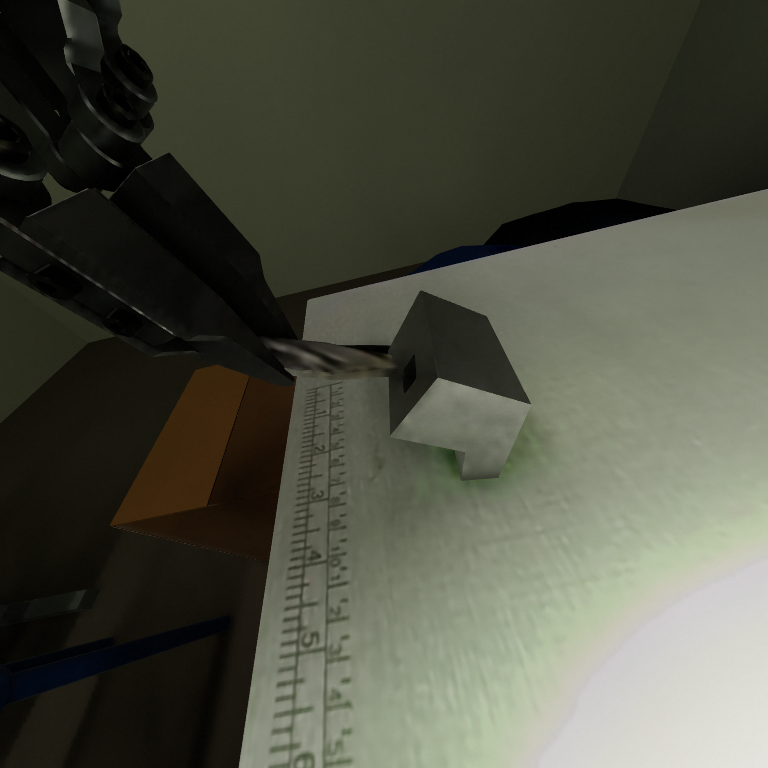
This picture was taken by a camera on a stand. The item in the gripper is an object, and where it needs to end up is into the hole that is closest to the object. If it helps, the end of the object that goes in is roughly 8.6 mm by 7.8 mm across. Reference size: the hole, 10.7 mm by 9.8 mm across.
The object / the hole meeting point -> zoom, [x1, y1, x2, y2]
[310, 310, 450, 450]
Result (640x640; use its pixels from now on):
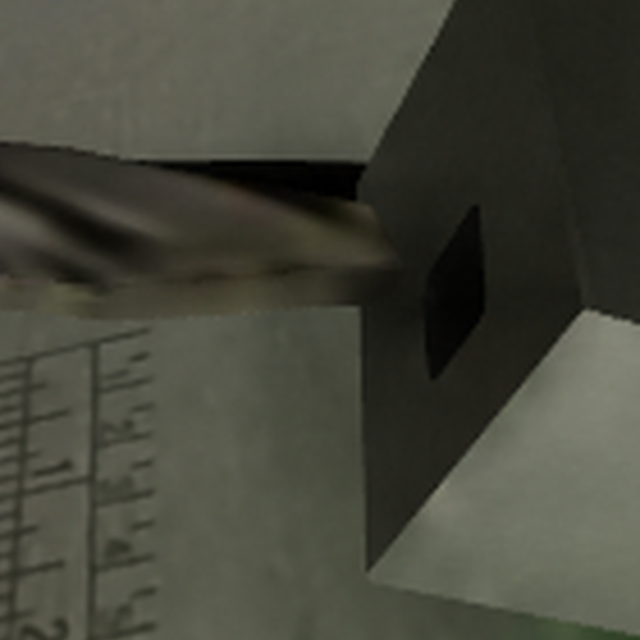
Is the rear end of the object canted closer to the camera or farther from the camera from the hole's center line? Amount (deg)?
Farther, 11°
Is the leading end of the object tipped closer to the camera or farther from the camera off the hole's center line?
Closer
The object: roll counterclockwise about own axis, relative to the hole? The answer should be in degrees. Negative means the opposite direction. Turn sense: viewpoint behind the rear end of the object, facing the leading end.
-17
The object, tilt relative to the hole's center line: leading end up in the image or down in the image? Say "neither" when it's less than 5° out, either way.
Up
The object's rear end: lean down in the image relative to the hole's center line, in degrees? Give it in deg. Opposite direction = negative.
8
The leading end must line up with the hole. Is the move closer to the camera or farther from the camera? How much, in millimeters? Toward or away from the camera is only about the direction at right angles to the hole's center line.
Closer, 9.6 mm
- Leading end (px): (400, 273)
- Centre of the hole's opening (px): (453, 293)
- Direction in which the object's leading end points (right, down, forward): [0.99, 0.13, 0.08]
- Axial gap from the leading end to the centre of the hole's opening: 1.1 mm
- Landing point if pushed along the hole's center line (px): (412, 276)
